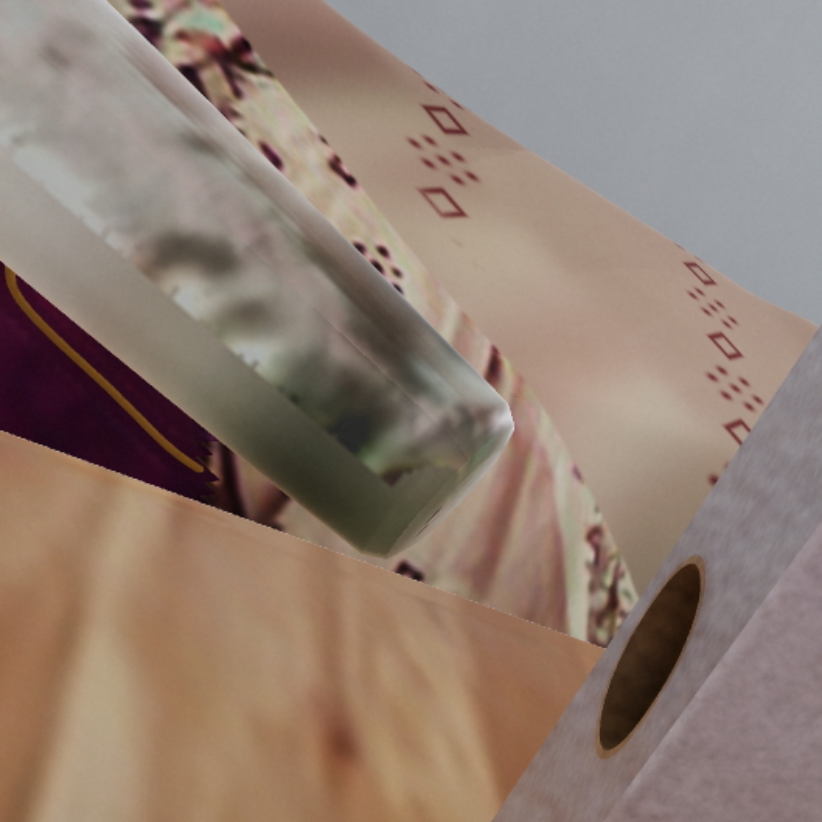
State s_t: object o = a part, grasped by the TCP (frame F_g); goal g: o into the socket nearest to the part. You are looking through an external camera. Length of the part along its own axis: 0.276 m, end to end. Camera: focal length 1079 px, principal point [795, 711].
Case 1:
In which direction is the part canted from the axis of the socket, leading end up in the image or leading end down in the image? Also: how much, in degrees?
down, 15.2°

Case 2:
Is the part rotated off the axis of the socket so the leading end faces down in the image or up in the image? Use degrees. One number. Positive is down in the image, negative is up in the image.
15.2

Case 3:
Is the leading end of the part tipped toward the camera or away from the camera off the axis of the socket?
toward

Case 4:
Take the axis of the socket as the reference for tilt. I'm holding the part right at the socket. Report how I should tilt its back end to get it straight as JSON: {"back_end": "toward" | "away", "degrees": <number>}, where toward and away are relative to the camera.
{"back_end": "toward", "degrees": 7.5}

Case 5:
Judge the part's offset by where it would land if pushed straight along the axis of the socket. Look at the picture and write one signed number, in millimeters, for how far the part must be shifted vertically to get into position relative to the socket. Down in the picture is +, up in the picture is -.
+6.1 mm

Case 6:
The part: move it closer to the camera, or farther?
Farther

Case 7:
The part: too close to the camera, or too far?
Too close

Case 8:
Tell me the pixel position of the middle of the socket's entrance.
[648, 655]

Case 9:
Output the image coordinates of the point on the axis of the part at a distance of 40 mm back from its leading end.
[151, 220]

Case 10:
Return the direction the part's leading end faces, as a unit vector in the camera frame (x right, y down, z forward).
[0.71, 0.66, 0.25]

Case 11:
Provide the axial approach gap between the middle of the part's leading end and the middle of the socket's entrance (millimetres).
29.6 mm

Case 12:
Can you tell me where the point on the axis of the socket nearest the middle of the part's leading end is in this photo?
[430, 543]

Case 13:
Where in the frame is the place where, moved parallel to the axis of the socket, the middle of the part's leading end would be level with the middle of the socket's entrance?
[685, 619]
